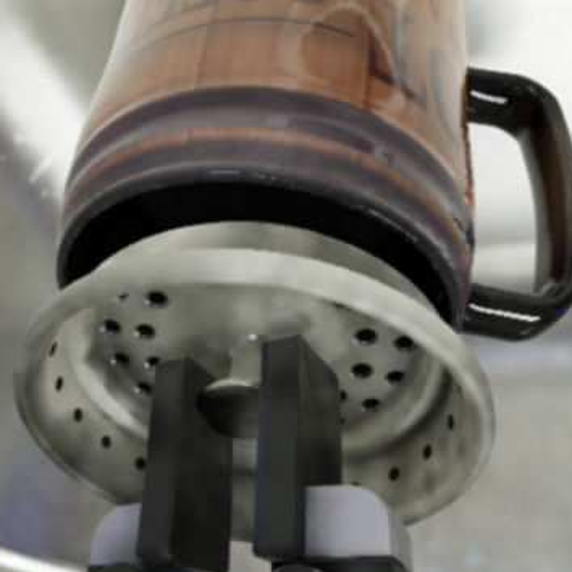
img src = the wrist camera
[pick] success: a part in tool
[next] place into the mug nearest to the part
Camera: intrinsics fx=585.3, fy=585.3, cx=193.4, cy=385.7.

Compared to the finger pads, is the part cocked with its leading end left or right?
left

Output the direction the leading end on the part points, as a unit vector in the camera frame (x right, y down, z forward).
[0.16, -0.78, 0.60]

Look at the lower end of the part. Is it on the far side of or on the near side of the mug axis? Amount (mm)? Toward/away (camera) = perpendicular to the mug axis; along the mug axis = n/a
6.1 mm to the near side

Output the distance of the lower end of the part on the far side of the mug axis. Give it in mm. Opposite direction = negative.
-6.1

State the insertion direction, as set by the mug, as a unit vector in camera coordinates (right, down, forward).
[0.17, -0.88, 0.44]

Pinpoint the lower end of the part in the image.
(252, 348)

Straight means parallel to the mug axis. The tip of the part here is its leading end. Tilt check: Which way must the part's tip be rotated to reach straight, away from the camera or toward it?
The tip must be rotated 11° toward the camera.

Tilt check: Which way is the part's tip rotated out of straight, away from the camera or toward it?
The tip is rotated 11° away from the camera.

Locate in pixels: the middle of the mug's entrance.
(249, 325)

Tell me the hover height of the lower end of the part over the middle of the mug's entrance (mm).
9.3

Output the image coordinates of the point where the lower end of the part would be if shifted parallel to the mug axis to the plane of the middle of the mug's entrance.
(258, 310)

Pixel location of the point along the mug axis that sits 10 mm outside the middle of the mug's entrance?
(243, 365)
